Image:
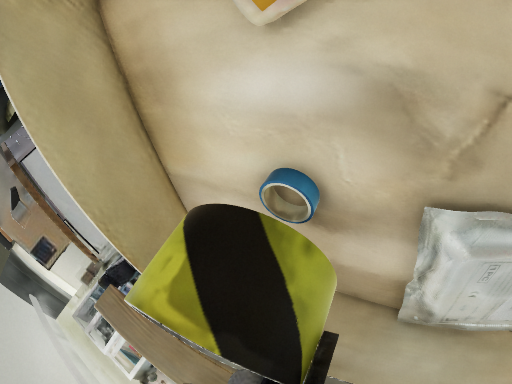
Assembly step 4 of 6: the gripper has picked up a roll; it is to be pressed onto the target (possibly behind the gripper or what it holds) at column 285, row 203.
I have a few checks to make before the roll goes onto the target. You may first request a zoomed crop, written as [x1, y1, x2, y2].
[150, 124, 410, 384]
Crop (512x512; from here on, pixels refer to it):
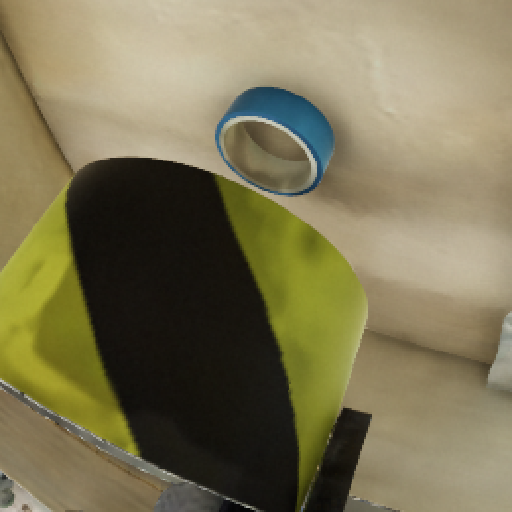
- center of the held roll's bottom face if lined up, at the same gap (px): (205, 259)
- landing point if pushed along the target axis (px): (264, 173)
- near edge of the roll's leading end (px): (257, 189)
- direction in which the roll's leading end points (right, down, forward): [0.40, -0.65, 0.64]
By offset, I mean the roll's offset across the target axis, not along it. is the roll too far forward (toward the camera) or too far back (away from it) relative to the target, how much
too far back, 8 mm
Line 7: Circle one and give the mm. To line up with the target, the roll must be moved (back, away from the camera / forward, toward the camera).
Forward, toward the camera, 8 mm
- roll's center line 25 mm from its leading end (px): (165, 354)
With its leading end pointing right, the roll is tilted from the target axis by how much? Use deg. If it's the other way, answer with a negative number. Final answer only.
-3
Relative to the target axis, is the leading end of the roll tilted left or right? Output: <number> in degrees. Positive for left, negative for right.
3
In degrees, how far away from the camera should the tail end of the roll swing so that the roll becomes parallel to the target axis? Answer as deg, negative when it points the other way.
4
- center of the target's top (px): (266, 156)
